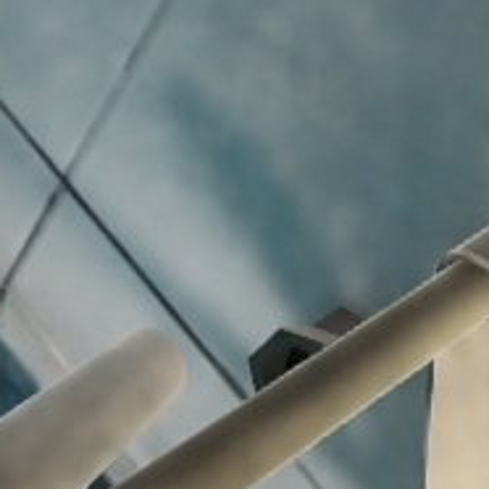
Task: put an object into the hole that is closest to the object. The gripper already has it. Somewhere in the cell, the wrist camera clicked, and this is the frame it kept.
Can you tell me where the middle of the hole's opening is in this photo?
(289, 373)
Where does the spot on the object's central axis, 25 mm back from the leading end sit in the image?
(116, 393)
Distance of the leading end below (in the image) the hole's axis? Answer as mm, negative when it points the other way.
-7.4
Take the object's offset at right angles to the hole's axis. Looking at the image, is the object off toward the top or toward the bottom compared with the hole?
It's off toward the top of the image.
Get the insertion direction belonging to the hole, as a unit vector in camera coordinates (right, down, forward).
[0.30, 0.18, 0.94]
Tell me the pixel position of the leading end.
(147, 368)
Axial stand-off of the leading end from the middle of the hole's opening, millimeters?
Unclear from nearly end-on: about 127 to 172 mm. A look from the side would settle it.
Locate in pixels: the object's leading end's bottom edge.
(148, 408)
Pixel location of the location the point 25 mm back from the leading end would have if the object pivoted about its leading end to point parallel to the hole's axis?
(103, 373)
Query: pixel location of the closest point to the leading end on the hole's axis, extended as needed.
(106, 406)
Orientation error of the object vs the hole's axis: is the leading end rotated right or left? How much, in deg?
6° left
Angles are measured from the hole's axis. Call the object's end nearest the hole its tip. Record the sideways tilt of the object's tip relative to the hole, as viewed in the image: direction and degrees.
Left, 6°
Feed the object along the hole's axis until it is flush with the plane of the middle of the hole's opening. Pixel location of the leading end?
(316, 348)
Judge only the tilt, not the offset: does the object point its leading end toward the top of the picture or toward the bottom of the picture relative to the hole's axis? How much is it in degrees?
8° up
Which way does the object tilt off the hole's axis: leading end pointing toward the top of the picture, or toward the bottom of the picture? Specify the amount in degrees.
8° up
